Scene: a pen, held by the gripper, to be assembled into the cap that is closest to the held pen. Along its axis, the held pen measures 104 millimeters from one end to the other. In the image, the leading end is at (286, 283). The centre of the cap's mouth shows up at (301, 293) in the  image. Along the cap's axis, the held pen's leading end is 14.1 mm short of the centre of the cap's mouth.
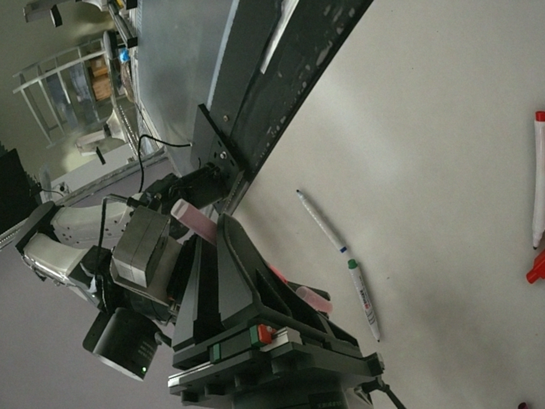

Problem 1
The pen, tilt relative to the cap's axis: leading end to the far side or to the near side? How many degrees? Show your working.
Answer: Leading end at (286, 283)
50 mm back along its center line: (241, 253)
If it were straight, that would be at (241, 253)
The difference has a component of 0.2 px to the far side
At about 0.8 px/mm, that's 0.2 / 0.8 = 0.2 mm
Its back end leans asin(0.2 / 50) = 0° that way
Answer: 0°
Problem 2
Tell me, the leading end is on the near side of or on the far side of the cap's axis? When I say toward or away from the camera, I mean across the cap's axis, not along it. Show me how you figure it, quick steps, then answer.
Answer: Leading end at (286, 283), cap at (301, 293)
Gap along the axis ≈ 14.1 mm
Pushed straight in, it lands at (296, 290)
Its miss has a component of 5.3 px to the far side
Scale that way ≈ 0.9 px/mm
Offset = 5.3 / 0.9 = 5.9 mm
Answer: far side
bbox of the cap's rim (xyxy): [295, 287, 306, 299]
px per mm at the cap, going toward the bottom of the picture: 1.2
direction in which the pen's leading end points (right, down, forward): [0.64, 0.58, 0.51]
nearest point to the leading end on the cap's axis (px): (290, 286)
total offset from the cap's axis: 5.9 mm
